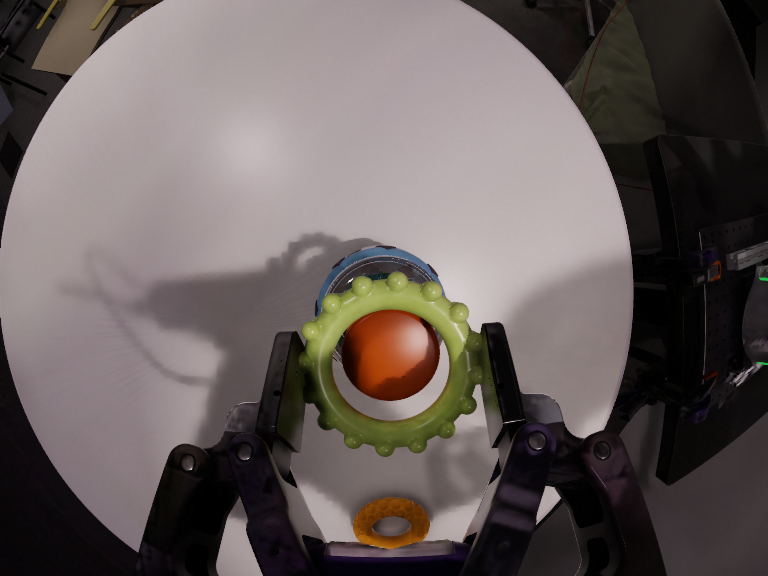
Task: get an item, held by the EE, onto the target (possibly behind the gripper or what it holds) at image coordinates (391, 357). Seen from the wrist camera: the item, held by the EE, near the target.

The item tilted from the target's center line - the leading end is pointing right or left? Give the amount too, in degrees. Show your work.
Leading end at [391, 362]
10 mm back along its center line: [390, 370]
If it were straight, that would be at [392, 370]
The difference has a component of 1.6 px left
At about 2.89 px/mm, that's 1.6 / 2.89 = 0.6 mm
Its back end leans asin(0.6 / 10) = 3° that way, so its leading end points right
=> Right, 3°
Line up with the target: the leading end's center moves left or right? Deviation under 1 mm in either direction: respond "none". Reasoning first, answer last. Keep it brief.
Leading end at [391, 362], target at [391, 357]
Gap along the axis ≈ 8.0 mm
Pushed straight on, it lands at [390, 357]
Its miss has a component of 1.1 px left
Scale that way ≈ 2.52 px/mm
Offset = 1.1 / 2.52 = 0.4 mm
=> none
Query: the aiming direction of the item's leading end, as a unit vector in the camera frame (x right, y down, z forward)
[0.03, -0.04, 1.00]
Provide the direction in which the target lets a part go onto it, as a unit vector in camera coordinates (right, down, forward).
[-0.03, -0.07, 1.00]
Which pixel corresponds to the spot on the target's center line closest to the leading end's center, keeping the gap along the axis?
[392, 362]
